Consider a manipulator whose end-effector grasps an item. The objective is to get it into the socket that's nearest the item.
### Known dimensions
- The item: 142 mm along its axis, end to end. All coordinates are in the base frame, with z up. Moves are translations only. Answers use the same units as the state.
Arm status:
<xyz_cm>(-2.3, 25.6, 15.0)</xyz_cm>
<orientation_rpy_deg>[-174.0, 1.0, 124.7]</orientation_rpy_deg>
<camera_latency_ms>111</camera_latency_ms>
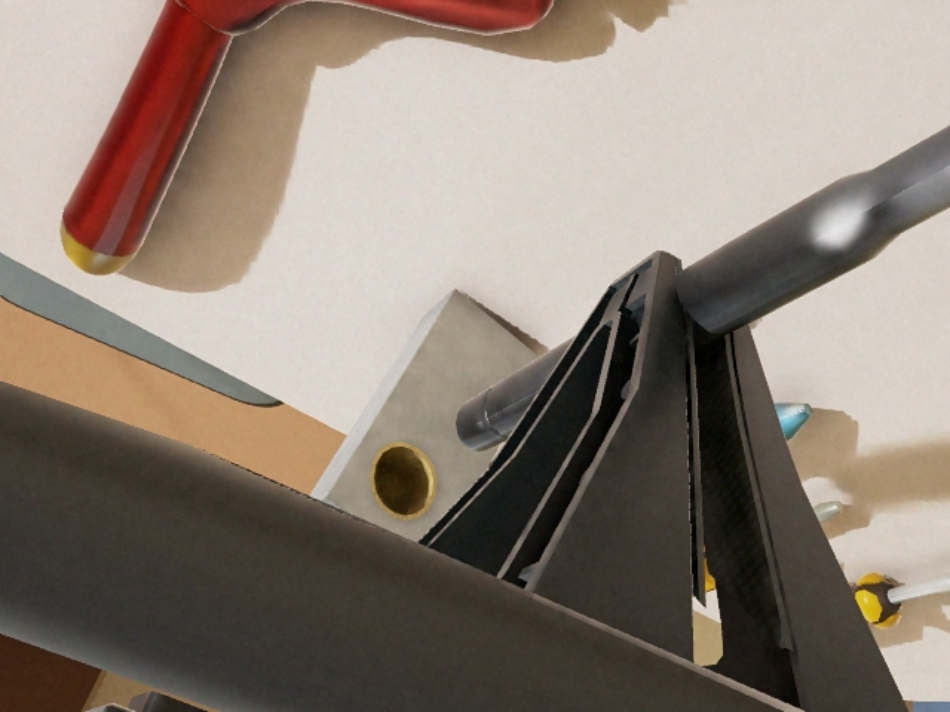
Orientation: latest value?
[-174.0, 1.0, 124.7]
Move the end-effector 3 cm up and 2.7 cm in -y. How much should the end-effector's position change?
(0.0, -2.7, 3.0)
